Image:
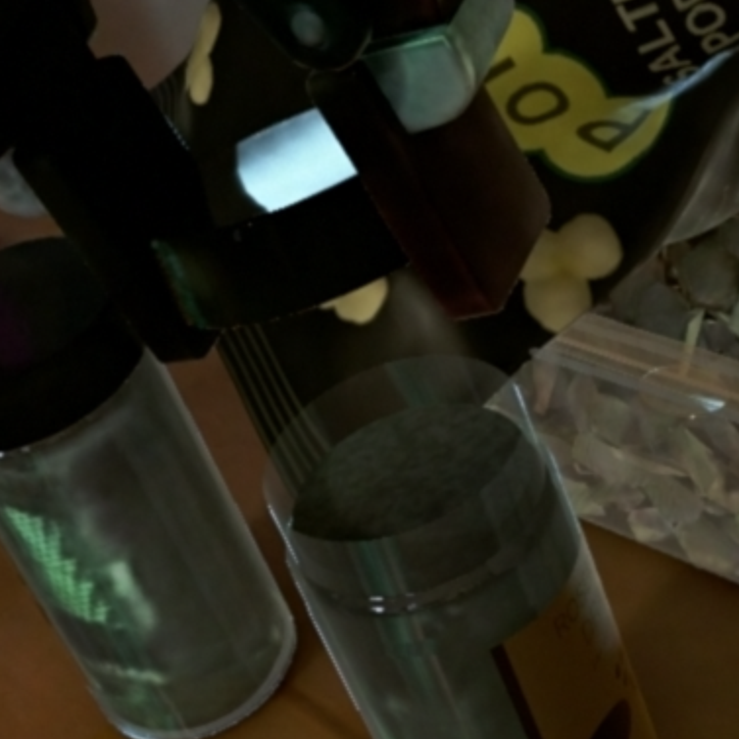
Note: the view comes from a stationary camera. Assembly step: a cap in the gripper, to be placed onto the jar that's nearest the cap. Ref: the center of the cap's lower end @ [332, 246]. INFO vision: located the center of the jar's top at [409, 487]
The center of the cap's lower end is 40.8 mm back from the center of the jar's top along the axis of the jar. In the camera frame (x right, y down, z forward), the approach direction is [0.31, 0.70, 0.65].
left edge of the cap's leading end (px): [178, 314]
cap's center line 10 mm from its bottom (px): [302, 177]
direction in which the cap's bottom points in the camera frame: [0.37, 0.82, 0.43]
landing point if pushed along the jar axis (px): [426, 471]
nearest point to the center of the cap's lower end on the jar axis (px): [313, 262]
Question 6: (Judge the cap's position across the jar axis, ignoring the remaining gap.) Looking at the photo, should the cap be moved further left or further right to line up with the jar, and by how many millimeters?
Further left, 3.2 mm
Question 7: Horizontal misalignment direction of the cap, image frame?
right
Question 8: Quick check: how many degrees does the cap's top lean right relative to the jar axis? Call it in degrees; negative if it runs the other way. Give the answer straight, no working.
-0.6
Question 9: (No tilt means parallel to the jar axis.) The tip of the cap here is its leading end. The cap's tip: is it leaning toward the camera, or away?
toward
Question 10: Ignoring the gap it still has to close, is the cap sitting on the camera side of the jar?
No
